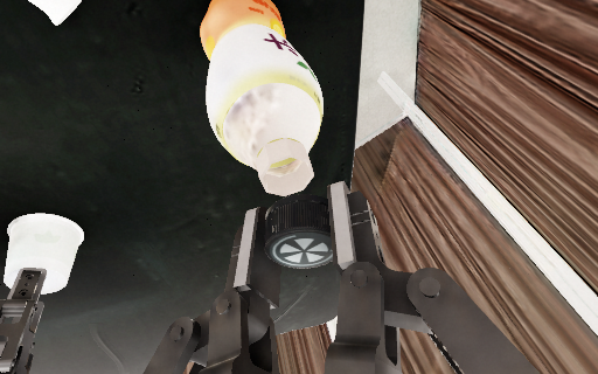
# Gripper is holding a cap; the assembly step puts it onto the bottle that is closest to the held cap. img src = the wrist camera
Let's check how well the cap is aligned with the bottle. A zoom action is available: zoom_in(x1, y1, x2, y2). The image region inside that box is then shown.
zoom_in(230, 140, 390, 300)
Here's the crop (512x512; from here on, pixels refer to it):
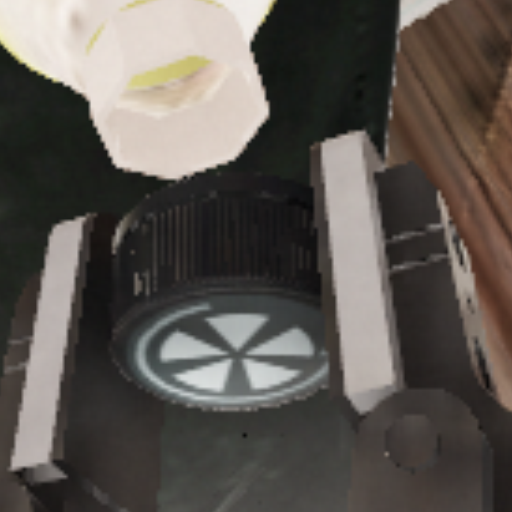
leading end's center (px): (233, 247)
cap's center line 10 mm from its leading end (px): (235, 312)
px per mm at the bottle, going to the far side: 4.9
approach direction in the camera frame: [-0.24, -0.70, 0.68]
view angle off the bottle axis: 45°
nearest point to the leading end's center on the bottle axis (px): (218, 226)
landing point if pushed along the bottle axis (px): (197, 139)
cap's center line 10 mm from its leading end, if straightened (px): (253, 307)
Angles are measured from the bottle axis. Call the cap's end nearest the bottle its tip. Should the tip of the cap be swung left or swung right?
It should be swung left.
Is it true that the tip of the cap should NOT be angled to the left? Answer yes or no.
no
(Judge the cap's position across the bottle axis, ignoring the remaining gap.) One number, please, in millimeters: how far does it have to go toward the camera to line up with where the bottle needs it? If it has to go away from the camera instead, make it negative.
+5 mm
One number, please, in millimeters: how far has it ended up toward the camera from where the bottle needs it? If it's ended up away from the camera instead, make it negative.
-5 mm
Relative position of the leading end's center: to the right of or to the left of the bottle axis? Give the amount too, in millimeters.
1 mm right
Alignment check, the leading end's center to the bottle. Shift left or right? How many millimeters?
1 mm left
